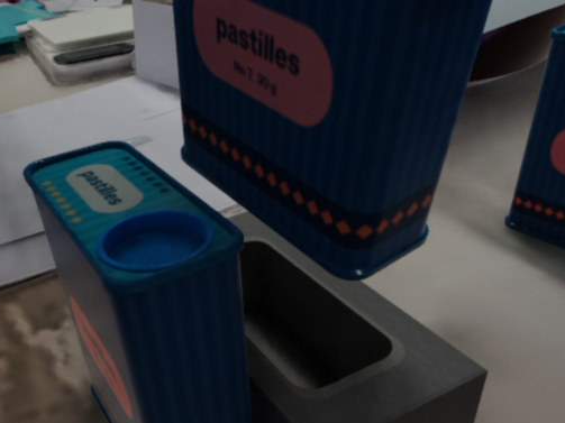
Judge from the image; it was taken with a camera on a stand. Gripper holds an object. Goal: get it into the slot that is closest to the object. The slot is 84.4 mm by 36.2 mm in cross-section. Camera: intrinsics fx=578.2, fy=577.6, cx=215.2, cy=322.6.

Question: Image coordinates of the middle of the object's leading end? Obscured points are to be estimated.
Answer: (293, 192)

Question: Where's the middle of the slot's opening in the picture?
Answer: (277, 302)

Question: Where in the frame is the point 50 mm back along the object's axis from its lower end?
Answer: (306, 19)

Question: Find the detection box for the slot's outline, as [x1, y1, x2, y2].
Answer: [186, 241, 392, 387]

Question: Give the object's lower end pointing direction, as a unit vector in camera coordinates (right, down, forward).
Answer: [0.03, 0.67, 0.74]

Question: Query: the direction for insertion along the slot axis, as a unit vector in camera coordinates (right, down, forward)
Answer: [0.09, 0.78, 0.61]

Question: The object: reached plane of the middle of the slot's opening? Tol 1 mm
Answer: no

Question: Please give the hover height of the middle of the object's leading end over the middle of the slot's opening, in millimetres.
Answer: 40 mm

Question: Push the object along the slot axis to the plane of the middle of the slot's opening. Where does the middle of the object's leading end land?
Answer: (293, 297)

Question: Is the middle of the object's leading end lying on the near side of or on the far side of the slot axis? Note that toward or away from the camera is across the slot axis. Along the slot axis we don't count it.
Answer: far side

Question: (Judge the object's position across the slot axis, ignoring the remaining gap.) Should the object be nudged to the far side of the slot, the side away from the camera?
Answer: No

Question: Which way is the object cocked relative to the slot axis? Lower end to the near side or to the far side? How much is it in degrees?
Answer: far side, 9°

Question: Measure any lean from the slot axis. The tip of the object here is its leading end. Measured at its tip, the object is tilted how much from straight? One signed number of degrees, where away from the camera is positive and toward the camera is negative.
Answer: +9°

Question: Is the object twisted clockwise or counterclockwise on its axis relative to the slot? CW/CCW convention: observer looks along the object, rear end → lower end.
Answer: counterclockwise

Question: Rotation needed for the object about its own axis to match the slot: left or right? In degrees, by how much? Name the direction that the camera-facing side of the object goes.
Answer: left, 8°

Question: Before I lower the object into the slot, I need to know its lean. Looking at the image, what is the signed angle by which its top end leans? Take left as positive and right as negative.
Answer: -4°

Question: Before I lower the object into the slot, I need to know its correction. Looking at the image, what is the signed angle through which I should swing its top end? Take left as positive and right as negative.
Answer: 4°

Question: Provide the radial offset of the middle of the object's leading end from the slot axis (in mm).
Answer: 6 mm
